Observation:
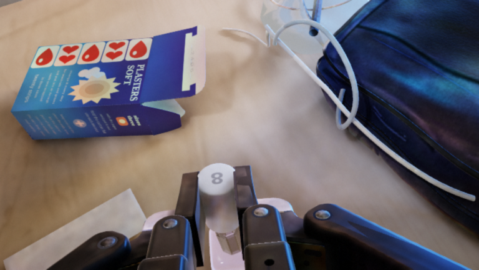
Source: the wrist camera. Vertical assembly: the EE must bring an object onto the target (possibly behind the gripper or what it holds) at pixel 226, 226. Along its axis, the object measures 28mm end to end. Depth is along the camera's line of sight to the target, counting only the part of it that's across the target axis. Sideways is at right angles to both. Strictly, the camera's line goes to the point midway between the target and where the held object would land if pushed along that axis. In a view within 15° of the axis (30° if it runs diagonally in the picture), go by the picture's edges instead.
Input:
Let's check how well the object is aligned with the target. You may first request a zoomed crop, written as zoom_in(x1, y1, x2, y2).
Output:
zoom_in(170, 160, 270, 260)
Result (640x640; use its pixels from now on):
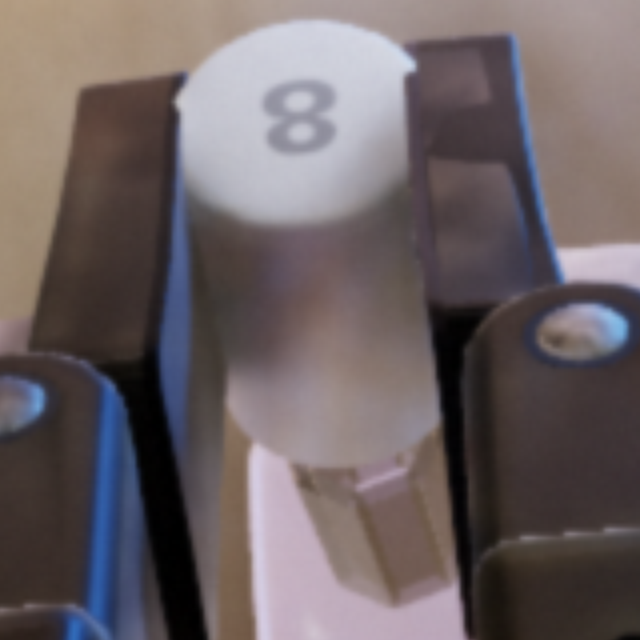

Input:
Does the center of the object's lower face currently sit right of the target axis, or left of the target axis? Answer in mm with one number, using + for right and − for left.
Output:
0.4
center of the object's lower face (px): (343, 360)
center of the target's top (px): (361, 423)
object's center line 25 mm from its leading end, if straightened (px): (287, 205)

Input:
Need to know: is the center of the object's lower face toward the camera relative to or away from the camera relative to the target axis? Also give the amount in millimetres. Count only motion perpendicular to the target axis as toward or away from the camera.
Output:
toward, 1.7 mm

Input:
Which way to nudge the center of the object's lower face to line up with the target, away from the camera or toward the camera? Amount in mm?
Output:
away, 1.7 mm
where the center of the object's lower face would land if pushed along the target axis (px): (372, 440)

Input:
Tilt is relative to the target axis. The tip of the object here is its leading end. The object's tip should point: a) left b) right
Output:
b

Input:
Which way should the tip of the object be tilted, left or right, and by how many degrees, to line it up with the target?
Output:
Right, 6 degrees

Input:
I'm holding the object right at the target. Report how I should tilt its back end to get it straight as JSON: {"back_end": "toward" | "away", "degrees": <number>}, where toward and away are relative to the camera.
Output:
{"back_end": "toward", "degrees": 10}

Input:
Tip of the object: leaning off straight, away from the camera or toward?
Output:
Toward
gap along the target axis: 15.8 mm
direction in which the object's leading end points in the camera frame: [0.07, 0.71, 0.70]
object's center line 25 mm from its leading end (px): (304, 141)
